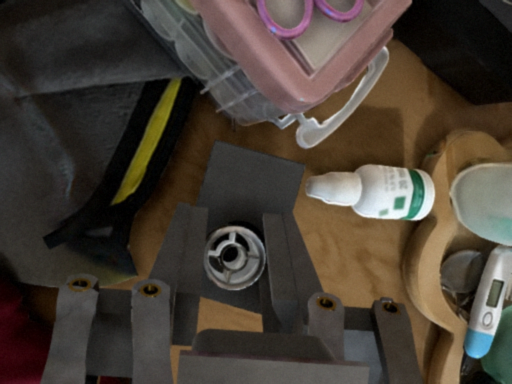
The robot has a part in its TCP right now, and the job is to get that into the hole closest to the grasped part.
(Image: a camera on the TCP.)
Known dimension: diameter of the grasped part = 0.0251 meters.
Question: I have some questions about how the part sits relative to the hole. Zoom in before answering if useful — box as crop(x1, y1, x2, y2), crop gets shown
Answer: crop(140, 180, 290, 330)
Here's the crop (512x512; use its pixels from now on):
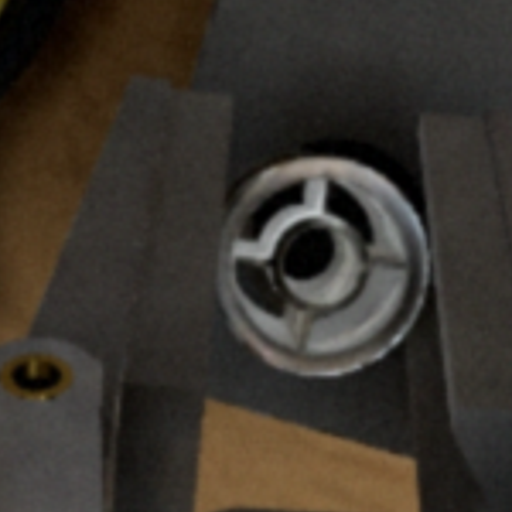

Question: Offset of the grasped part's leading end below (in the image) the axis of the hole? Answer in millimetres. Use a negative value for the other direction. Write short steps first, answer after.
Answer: Leading end at [301, 247], hole at [336, 234]
Gap along the axis ≈ 4.9 mm
Pushed straight in, it lands at [305, 243]
Its miss has a component of 8.9 px toward the bottom of the picture
Scale that way ≈ 7.46 px/mm
Offset = 8.9 / 7.46 = 1.2 mm
So: 1.2

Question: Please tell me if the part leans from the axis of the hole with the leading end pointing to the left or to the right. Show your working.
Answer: Leading end at [301, 247]
30 mm back along its center line: [318, 263]
If it were straight, that would be at [272, 274]
The difference has a component of 46.0 px to the right
At about 8.75 px/mm, that's 46.0 / 8.75 = 5.3 mm
Its rear end leans asin(5.3 / 30) = 10° that way, so its leading end points to the left
So: Left

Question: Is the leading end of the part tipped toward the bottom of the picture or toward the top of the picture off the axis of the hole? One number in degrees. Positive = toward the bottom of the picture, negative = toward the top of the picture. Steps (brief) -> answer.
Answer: Leading end at [301, 247]
30 mm back along its center line: [318, 263]
If it were straight, that would be at [272, 274]
The difference has a component of 10.4 px toward the top of the picture
At about 8.81 px/mm, that's 10.4 / 8.81 = 1.2 mm
Its rear end leans asin(1.2 / 30) = 2° that way, so its leading end points toward the bottom of the picture
So: 2
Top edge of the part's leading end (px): [301, 151]
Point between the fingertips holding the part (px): [318, 186]
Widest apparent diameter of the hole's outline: 193 px
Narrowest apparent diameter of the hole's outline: 190 px
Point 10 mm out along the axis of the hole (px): [329, 242]
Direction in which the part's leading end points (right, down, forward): [-0.12, 0.06, 0.99]
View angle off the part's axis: 5°
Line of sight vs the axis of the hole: 8°
